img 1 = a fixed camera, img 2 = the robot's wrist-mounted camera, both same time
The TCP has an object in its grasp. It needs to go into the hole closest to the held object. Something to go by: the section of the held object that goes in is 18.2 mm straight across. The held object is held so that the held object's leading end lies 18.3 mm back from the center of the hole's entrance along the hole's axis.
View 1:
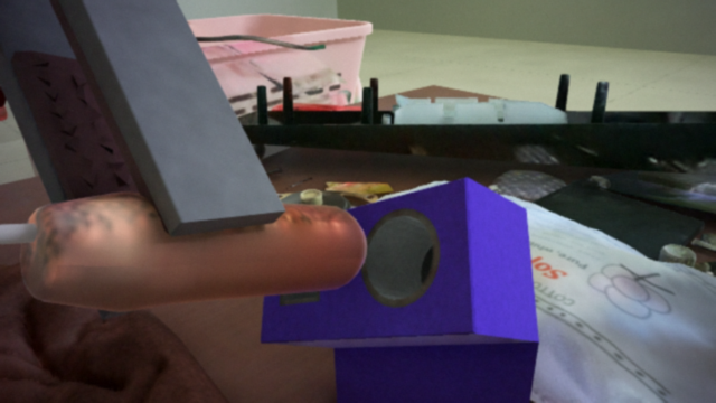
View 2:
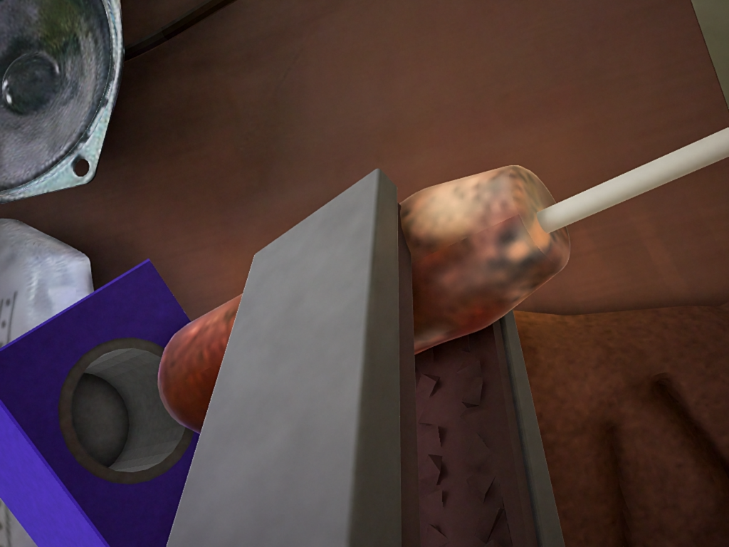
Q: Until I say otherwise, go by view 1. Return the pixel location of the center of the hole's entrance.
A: (398, 256)
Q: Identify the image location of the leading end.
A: (347, 246)
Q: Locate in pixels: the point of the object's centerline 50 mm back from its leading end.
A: (132, 255)
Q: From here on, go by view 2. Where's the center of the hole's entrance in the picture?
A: (132, 408)
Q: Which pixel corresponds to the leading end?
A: (188, 390)
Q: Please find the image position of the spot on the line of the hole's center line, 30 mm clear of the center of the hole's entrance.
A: (223, 380)
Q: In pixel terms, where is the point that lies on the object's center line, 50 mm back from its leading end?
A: (450, 264)
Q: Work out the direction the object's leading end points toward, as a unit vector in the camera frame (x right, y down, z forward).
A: [-0.76, 0.39, 0.53]
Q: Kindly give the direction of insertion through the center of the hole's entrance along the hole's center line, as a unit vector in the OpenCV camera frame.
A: [-0.67, 0.27, 0.69]
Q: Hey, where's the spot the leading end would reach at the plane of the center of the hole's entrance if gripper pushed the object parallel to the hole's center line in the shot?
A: (136, 406)
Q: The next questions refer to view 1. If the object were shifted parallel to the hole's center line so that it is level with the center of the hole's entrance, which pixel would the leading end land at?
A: (397, 260)
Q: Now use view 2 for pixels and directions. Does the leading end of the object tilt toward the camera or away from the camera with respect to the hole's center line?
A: toward
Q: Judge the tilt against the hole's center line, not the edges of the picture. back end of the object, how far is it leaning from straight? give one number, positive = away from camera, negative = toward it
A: +11°
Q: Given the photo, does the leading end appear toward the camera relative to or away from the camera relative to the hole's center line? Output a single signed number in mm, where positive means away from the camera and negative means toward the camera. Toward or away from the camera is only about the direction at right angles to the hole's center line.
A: 1
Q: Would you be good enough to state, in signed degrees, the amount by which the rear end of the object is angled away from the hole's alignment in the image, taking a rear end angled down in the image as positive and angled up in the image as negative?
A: -6°
